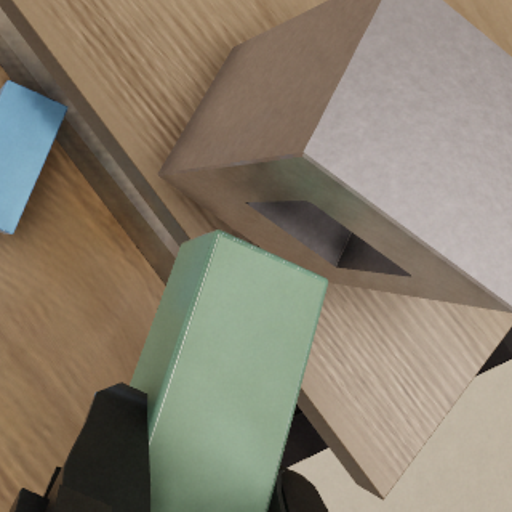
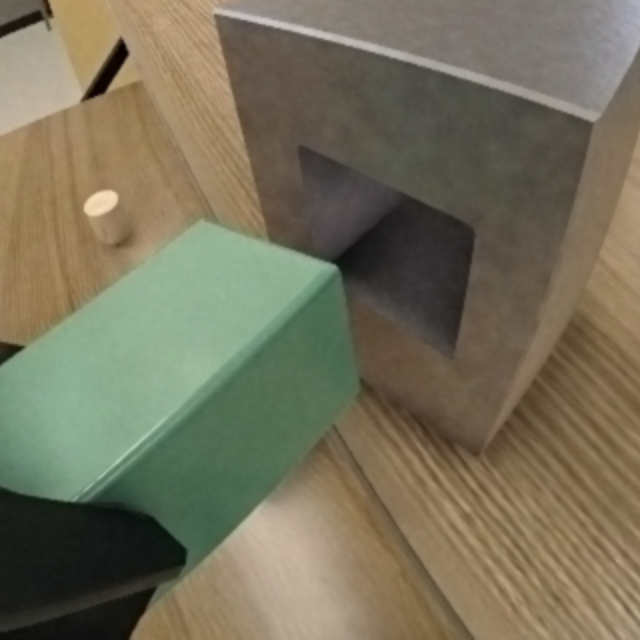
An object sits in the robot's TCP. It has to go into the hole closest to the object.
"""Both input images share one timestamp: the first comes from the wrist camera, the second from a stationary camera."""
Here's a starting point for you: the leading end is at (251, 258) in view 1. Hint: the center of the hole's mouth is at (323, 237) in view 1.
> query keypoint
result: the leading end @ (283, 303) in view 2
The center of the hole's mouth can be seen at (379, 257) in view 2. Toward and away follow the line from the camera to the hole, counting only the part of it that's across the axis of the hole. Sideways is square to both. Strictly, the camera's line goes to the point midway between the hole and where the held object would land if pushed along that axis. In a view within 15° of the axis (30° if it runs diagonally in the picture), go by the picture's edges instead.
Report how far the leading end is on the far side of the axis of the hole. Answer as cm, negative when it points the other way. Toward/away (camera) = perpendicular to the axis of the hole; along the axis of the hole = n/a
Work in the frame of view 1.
0.2
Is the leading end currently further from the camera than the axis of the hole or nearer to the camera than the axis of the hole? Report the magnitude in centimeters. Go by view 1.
0.2 cm further
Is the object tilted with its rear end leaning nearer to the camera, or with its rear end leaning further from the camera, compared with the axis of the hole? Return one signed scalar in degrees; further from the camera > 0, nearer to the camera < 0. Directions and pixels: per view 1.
-1.3
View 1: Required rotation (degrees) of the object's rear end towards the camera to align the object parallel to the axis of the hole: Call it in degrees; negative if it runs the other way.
-1.3
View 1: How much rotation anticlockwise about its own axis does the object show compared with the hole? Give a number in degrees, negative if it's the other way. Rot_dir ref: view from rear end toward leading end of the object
8.2
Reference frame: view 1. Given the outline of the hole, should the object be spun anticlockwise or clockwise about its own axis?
clockwise
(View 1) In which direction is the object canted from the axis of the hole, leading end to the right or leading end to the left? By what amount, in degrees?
9.5 degrees left
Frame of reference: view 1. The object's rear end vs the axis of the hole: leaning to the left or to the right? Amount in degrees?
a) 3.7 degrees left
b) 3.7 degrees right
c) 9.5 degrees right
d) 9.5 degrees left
c
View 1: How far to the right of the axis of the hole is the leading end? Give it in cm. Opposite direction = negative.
-1.3
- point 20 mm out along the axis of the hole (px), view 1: (288, 310)
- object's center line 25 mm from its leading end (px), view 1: (219, 359)
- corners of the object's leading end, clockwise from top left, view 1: (181, 240), (217, 226), (331, 278), (280, 285)
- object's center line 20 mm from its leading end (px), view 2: (201, 379)
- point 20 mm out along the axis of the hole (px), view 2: (290, 338)
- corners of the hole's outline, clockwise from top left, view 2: (295, 141), (476, 228), (452, 360), (318, 274)
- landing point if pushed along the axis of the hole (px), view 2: (334, 259)
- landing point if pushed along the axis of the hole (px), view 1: (274, 213)
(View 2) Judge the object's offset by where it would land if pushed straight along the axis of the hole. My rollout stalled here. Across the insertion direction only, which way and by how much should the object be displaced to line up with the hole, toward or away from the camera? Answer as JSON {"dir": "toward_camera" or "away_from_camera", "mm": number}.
{"dir": "toward_camera", "mm": 13}
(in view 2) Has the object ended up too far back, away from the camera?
Yes
